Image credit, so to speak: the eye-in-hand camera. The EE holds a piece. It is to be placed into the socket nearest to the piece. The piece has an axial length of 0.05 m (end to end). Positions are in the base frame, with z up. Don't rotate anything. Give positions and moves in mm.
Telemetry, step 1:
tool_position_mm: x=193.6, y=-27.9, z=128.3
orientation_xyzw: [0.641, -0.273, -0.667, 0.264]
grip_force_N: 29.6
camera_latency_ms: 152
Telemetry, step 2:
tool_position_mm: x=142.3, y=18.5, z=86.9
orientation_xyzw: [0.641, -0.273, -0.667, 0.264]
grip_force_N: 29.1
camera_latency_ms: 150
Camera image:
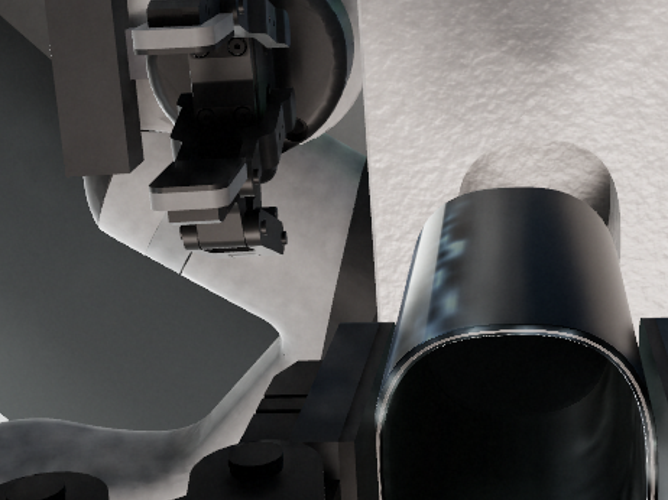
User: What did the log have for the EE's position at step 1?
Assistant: x=193.6, y=-27.9, z=128.3

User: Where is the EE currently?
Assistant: x=142.3, y=18.5, z=86.9

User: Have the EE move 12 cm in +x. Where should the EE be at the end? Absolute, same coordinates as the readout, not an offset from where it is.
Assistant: x=262.3, y=18.5, z=86.9
